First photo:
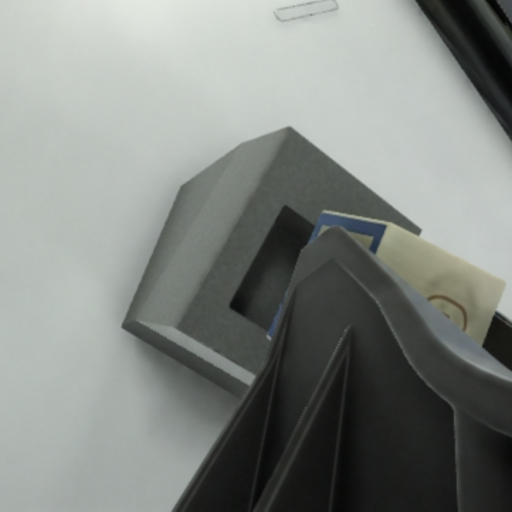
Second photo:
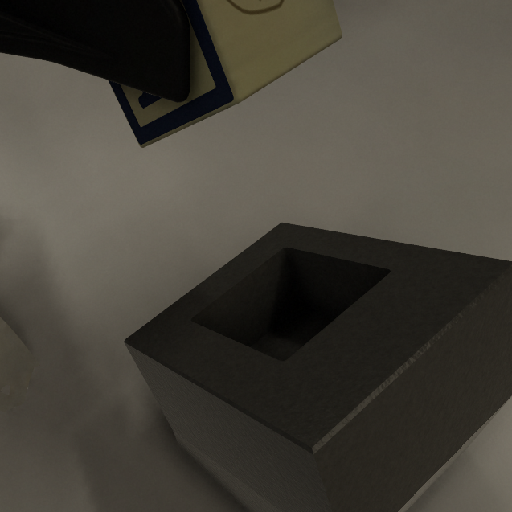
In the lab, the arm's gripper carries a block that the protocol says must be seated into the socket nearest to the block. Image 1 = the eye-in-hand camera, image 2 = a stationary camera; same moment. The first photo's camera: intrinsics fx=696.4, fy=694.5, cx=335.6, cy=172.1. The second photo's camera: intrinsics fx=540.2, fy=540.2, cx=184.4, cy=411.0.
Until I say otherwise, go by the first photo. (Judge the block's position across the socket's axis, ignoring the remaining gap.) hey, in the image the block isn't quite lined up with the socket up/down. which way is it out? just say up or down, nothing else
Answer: down

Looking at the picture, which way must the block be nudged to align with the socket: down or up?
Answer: Up

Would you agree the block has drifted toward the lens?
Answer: Yes

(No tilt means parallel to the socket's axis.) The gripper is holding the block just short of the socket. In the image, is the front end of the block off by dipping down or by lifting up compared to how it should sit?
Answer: up

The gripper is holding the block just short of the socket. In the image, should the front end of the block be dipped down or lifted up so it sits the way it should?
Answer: down

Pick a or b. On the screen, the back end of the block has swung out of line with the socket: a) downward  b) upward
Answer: a

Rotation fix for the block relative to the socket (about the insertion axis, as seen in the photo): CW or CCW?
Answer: CW

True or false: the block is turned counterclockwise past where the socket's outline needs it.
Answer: True

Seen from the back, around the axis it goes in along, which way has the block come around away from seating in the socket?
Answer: Counterclockwise

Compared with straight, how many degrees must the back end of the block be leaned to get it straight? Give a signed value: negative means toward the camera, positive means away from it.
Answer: +6°

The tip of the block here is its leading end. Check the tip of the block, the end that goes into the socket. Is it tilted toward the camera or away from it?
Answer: Away from it

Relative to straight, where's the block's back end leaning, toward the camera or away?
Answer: It's leaning toward the camera.
